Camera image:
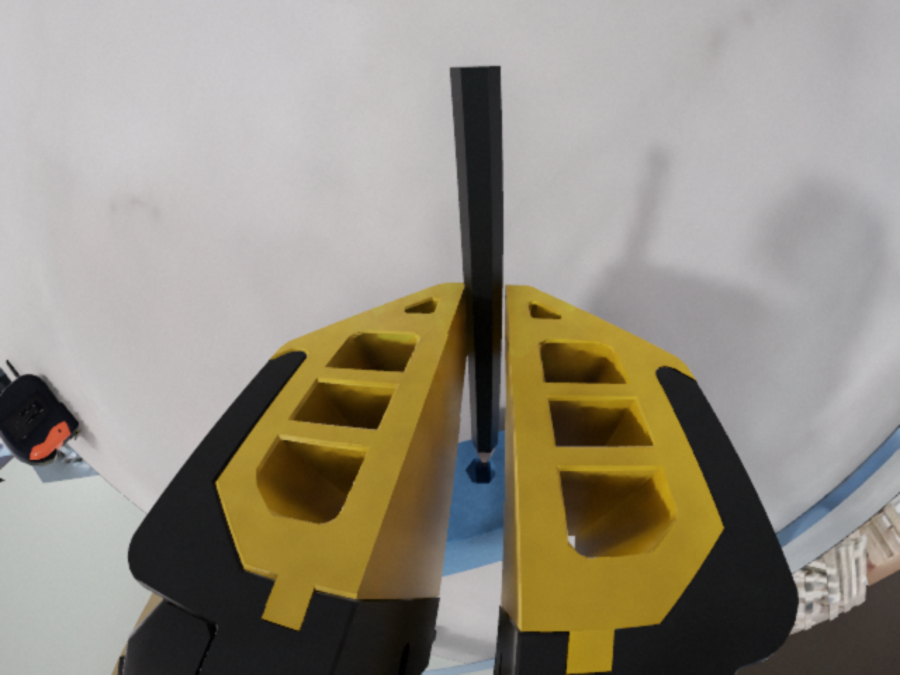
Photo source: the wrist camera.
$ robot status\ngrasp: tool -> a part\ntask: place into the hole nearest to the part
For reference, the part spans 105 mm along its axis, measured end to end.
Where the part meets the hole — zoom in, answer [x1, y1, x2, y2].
[400, 370, 550, 520]
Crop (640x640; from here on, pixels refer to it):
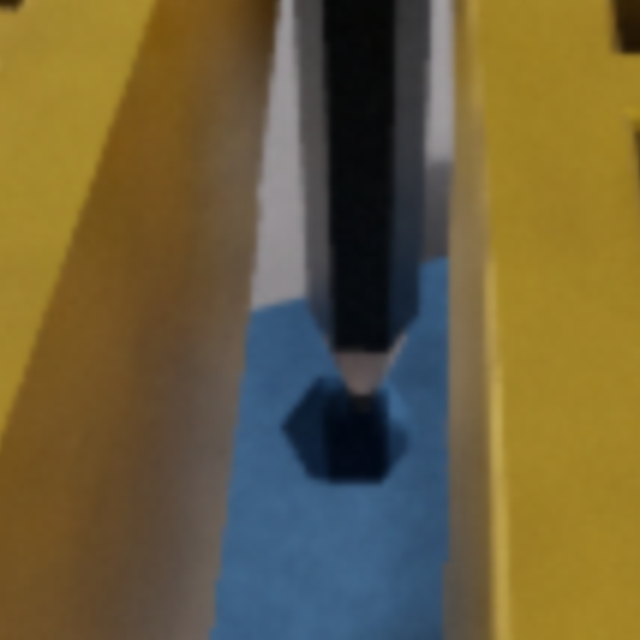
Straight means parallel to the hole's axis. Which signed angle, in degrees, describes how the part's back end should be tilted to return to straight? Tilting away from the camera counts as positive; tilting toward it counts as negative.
-3.6°
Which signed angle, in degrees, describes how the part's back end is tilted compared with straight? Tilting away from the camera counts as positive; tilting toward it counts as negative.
+3.6°
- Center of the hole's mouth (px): [350, 428]
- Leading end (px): [362, 408]
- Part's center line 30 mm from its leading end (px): [363, 152]
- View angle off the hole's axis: 25.7 degrees
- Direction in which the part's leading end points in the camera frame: [0.07, 0.75, 0.66]
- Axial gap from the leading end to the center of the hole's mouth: 2.4 mm
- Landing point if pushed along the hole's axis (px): [363, 422]
